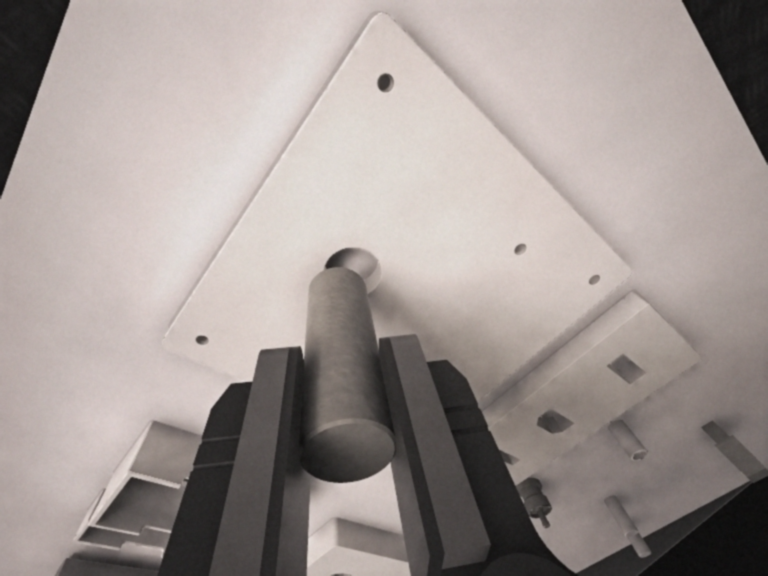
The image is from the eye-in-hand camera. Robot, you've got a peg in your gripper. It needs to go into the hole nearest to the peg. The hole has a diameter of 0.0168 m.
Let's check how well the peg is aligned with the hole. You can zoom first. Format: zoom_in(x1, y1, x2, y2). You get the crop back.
zoom_in(280, 200, 580, 500)
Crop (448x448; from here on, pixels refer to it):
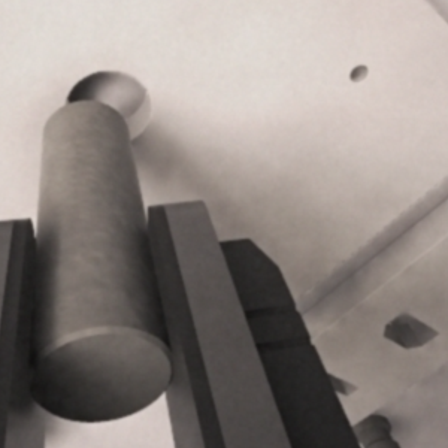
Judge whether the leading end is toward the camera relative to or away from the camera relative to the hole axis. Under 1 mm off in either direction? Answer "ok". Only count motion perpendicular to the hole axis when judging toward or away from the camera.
ok
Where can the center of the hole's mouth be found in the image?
(108, 110)
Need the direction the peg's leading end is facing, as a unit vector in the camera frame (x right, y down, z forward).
[-0.14, -0.51, 0.85]
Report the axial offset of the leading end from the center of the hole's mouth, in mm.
10.1 mm
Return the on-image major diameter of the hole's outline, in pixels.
86 px
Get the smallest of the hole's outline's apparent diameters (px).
74 px
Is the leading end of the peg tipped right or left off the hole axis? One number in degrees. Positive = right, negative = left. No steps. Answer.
-1
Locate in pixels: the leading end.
(86, 137)
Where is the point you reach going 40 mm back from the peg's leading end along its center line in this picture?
(98, 312)
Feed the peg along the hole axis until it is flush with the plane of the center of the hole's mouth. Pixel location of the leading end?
(85, 109)
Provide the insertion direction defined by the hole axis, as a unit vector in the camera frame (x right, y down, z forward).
[-0.13, -0.53, 0.84]
